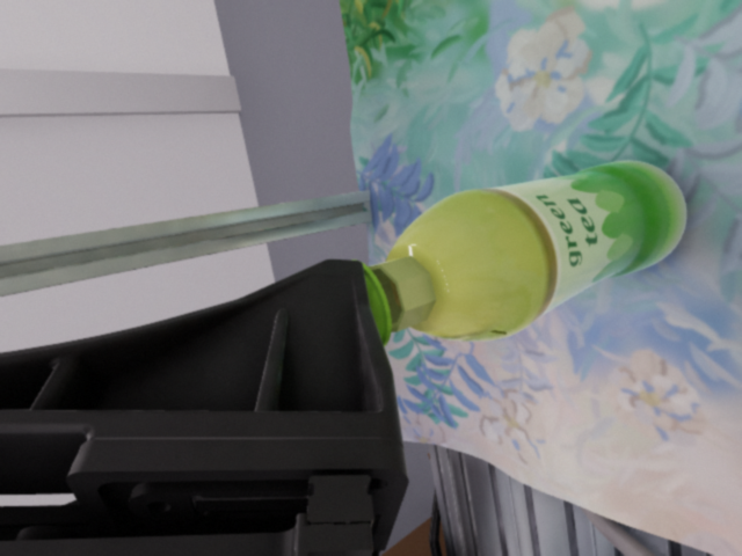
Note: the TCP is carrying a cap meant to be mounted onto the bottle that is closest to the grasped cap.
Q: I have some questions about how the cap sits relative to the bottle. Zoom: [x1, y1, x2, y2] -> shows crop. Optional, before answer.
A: [290, 250, 430, 390]
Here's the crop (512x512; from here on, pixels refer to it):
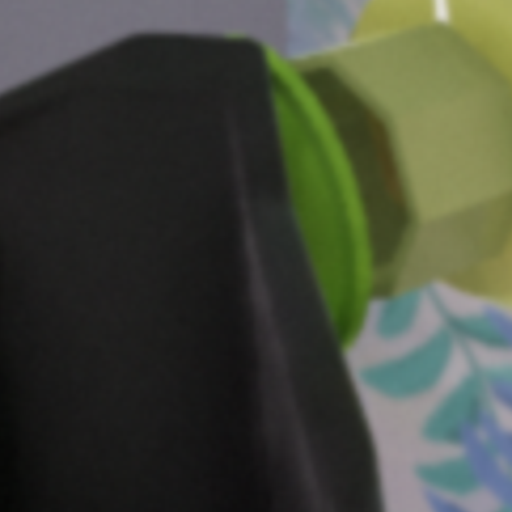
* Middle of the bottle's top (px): (328, 178)
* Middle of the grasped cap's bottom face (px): (269, 198)
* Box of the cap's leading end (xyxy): [182, 34, 371, 361]
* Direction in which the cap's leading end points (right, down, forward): [0.83, -0.26, 0.50]
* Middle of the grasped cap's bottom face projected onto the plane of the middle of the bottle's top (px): (329, 178)
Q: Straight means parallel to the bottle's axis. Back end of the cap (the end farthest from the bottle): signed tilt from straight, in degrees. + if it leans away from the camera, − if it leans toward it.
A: 5°
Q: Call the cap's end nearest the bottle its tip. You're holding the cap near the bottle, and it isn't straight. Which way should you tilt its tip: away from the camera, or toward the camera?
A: away
